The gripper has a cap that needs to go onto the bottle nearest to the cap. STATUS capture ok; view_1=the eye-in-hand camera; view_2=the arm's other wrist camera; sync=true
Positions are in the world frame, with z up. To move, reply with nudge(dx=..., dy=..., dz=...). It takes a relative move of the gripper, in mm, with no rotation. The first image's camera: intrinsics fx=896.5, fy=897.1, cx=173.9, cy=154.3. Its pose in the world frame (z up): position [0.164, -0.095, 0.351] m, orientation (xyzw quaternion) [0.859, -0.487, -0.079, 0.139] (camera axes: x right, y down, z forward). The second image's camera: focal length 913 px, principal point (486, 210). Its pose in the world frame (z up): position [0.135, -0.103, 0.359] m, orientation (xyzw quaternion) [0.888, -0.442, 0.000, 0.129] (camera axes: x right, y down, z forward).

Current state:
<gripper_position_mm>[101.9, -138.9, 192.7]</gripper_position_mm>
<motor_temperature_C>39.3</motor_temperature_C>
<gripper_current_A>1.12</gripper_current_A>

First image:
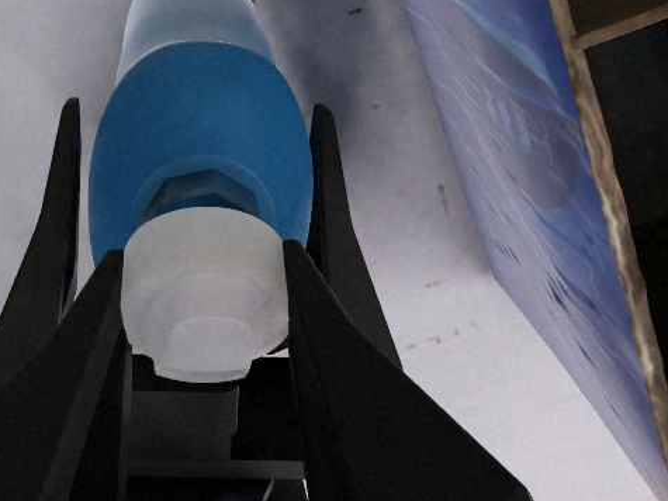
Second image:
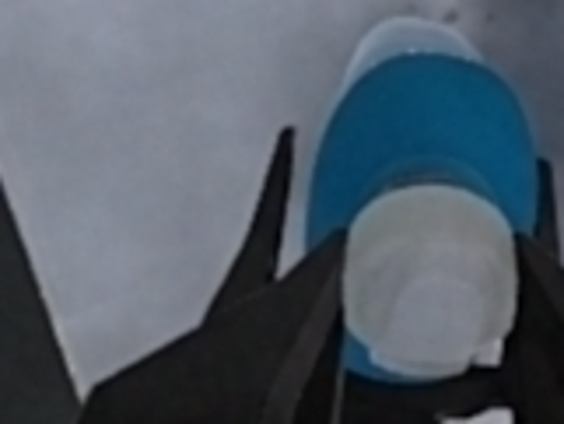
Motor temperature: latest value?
39.3 C

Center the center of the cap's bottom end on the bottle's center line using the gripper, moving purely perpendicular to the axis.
nudge(dx=-0.3, dy=-0.3, dz=0.0)
